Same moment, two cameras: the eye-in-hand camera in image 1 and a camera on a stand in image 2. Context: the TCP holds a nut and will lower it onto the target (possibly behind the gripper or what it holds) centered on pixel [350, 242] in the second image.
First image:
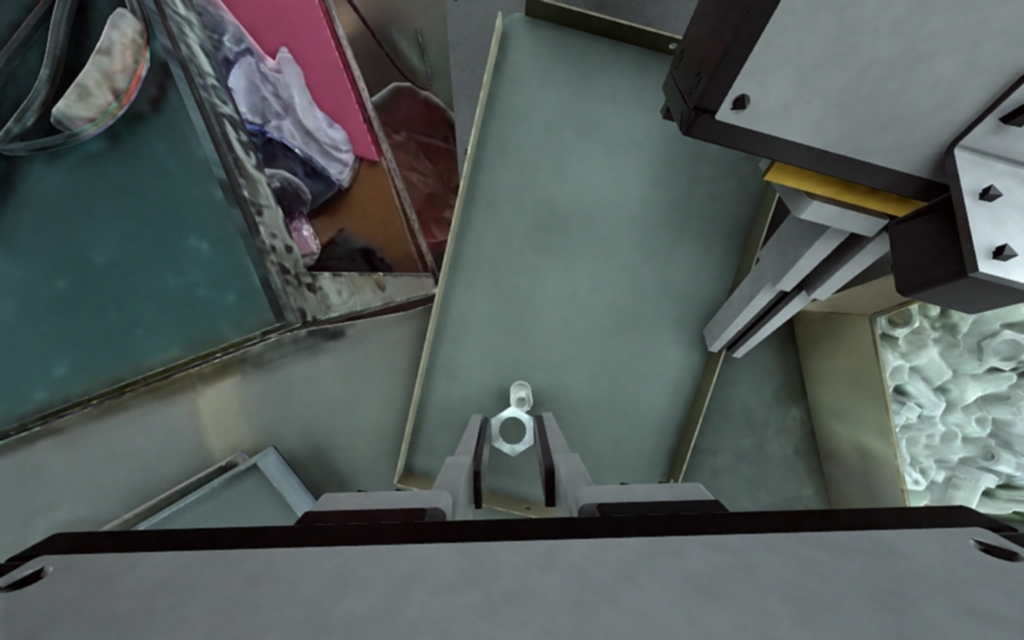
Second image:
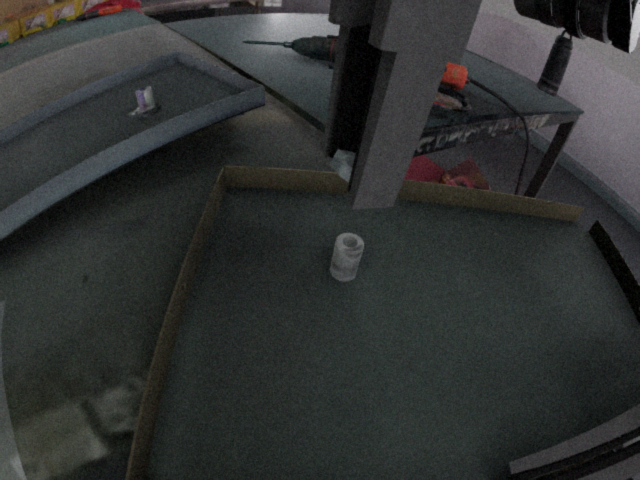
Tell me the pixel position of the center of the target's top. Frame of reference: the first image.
(521,402)
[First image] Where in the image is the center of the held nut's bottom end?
(512,430)
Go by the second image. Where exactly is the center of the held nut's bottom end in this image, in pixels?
(354,173)
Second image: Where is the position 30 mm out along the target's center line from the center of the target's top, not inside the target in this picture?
(365,176)
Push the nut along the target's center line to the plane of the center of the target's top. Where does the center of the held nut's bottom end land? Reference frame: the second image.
(342,234)
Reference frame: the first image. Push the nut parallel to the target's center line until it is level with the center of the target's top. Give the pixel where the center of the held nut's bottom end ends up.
(512,406)
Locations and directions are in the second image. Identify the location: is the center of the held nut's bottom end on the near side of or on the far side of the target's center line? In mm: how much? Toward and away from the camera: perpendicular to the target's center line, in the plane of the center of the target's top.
Far side, 3.2 mm
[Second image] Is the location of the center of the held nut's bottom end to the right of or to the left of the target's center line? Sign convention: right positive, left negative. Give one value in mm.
-3.7
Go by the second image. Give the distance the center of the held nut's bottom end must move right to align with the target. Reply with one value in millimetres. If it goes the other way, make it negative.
3.7
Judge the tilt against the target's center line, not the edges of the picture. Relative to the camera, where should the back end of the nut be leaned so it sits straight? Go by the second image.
Toward the camera
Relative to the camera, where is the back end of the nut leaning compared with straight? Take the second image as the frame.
Away from the camera
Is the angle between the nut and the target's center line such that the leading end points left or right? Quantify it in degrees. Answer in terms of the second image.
Left, 17 degrees
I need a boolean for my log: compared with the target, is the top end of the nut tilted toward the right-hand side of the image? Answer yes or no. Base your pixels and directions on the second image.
yes
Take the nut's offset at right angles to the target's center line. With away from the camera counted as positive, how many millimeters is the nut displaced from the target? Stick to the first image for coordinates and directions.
1.8 mm
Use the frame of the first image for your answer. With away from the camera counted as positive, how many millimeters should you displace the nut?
-1.8 mm
